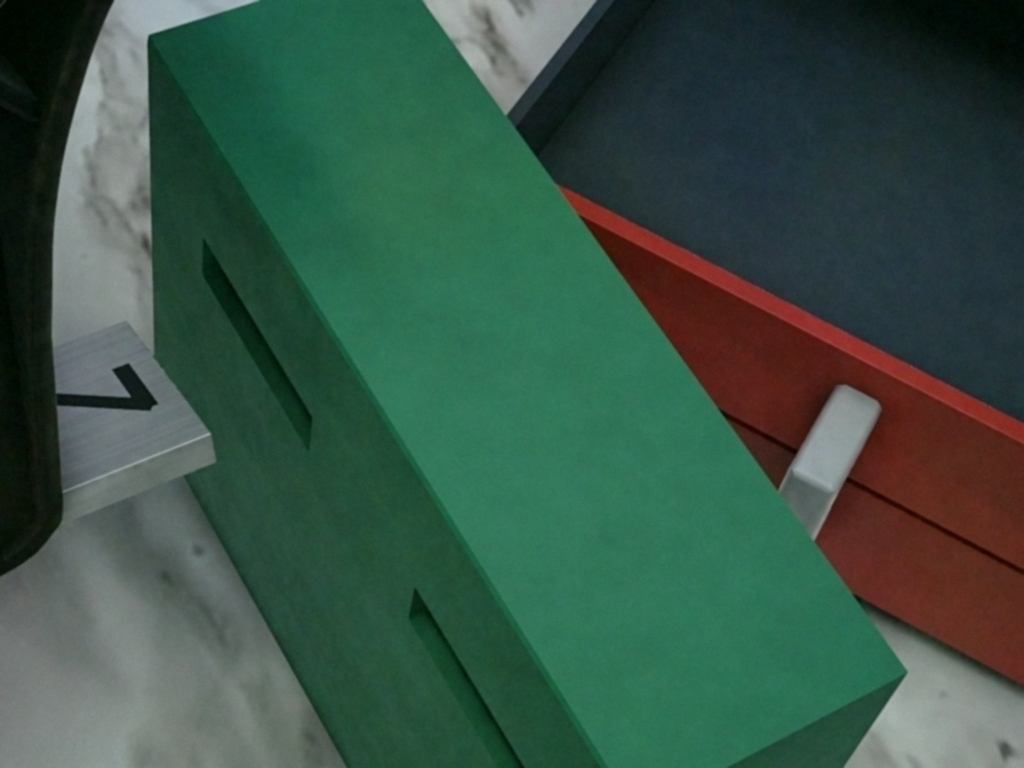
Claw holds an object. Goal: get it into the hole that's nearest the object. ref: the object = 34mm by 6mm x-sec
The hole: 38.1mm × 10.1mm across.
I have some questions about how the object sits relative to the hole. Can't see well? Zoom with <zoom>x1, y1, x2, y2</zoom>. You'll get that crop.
<zoom>0, 170, 440, 610</zoom>
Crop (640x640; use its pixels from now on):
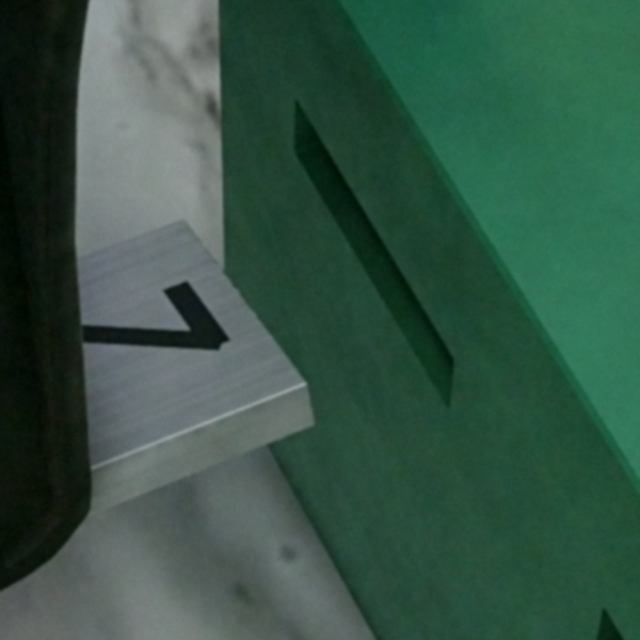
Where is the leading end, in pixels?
x=247, y=318
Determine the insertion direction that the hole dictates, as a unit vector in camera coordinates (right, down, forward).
[0.85, -0.35, 0.38]
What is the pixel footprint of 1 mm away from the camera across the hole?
2.6
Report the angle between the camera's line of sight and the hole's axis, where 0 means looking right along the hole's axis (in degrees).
74.0 deg
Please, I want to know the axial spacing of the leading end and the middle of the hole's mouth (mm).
14.0 mm
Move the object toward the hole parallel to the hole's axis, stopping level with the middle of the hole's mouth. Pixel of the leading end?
x=364, y=273
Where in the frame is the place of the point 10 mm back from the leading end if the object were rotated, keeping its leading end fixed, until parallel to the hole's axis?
x=161, y=351
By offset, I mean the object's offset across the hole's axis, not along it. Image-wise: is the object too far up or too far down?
Too far down
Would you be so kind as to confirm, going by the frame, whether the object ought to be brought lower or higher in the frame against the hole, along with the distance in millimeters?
Higher, 1.9 mm
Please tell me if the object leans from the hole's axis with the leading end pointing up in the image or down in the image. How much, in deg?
down, 0.1 deg
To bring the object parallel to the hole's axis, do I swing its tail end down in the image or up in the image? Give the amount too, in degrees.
down, 0.1 deg
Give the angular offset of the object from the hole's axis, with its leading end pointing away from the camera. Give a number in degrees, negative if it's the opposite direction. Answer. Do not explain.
-0.7
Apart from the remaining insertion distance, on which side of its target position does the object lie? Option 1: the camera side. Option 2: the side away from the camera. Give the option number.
2
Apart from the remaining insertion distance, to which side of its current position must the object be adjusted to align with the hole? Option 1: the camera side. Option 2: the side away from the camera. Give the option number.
1
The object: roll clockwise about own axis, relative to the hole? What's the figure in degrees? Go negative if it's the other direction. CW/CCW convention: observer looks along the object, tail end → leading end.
-19.3
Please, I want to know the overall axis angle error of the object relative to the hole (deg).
0.7 deg
